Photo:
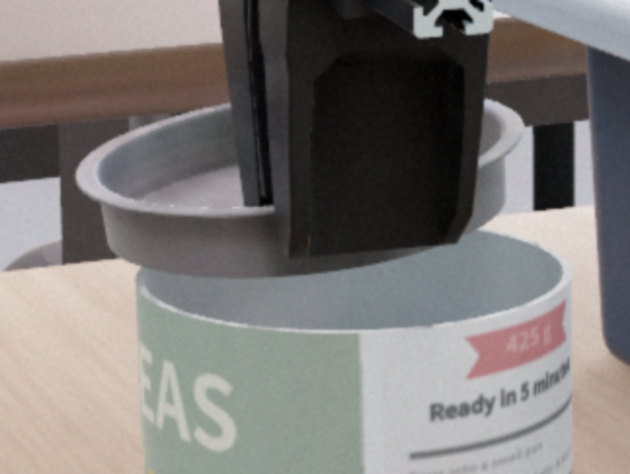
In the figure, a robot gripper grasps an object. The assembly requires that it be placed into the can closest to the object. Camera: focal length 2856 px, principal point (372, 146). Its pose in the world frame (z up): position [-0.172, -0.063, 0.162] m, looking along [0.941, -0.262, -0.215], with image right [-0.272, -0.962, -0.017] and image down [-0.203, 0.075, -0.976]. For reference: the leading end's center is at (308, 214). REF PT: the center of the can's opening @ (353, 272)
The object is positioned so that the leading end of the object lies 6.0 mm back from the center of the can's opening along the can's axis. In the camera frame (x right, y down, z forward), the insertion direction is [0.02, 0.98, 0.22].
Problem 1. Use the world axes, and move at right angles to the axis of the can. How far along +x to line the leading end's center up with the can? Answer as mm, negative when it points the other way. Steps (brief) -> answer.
Move right ≈ 6.4 mm, along [-0.25, -0.97, 0.00]
Move farther from the camera ≈ -10.7 mm, along [0.97, -0.25, 0.00]
x: 6.4 × -0.25 + -10.7 × 0.97 = -12.0 mm
So: -12.0

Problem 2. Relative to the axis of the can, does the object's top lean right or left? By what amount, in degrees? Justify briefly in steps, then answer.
Leading end at (308, 214)
10 mm back along its center line: (300, 149)
If it were straight, that would be at (306, 148)
The difference has a component of 5.9 px left
At about 6.81 px/mm, that's 5.9 / 6.81 = 0.9 mm
Its top leans asin(0.9 / 10) = 5° that way, so its leading end points right
So: left, 5 deg

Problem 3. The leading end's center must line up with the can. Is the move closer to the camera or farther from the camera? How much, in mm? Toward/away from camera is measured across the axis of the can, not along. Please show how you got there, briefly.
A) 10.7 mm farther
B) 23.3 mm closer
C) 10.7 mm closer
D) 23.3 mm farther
Leading end at (308, 214), can at (353, 272)
Gap along the axis ≈ 6.0 mm
Pushed straight in, it lands at (309, 254)
Its miss has a component of 18.7 px farther from the camera
Scale that way ≈ 1.74 px/mm
Offset = 18.7 / 1.74 = 10.7 mm
So: C

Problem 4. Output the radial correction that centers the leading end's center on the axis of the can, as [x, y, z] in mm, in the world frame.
[-12.0, -3.5, 0.0]

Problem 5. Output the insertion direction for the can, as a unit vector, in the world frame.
[0.00, 0.00, -1.00]

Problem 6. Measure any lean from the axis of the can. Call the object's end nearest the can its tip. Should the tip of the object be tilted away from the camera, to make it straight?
No

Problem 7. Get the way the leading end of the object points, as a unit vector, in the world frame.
[0.02, -0.09, -1.00]

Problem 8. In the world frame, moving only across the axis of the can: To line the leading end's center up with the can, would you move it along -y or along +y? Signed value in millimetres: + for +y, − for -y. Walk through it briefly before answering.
Move right ≈ 6.4 mm, along [-0.25, -0.97, 0.00]
Move farther from the camera ≈ -10.7 mm, along [0.97, -0.25, 0.00]
y: 6.4 × -0.97 + -10.7 × -0.25 = -3.5 mm
So: -3.5

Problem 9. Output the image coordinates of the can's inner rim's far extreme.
(350, 221)

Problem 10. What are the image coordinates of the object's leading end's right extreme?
(509, 193)

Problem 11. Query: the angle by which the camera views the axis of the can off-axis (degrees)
75 deg

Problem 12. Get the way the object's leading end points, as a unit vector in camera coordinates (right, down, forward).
[0.10, 0.96, 0.25]

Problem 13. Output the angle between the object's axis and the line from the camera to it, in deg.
74 deg

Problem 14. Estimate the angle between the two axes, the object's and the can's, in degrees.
5 deg

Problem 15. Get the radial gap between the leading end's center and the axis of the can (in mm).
12.5 mm
